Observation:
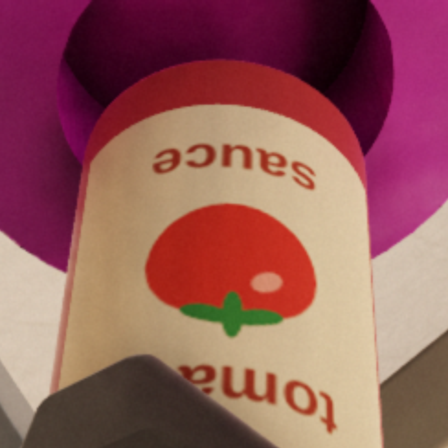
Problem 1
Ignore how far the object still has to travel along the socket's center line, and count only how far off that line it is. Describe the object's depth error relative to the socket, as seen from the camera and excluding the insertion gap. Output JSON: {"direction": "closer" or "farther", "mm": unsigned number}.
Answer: {"direction": "farther", "mm": 8.2}
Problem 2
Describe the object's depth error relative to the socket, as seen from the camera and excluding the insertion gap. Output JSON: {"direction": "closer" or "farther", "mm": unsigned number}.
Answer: {"direction": "farther", "mm": 8.2}
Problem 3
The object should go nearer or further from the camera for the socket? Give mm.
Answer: Nearer, 8.2 mm.
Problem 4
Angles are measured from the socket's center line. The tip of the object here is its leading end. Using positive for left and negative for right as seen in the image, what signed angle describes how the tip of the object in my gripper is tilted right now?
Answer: -8°
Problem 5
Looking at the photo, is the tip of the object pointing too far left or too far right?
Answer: It's pointing too far right.
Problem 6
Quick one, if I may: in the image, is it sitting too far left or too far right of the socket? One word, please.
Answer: left
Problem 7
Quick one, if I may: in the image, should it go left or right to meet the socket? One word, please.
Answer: right
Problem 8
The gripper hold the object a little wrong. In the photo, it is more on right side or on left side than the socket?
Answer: Left side
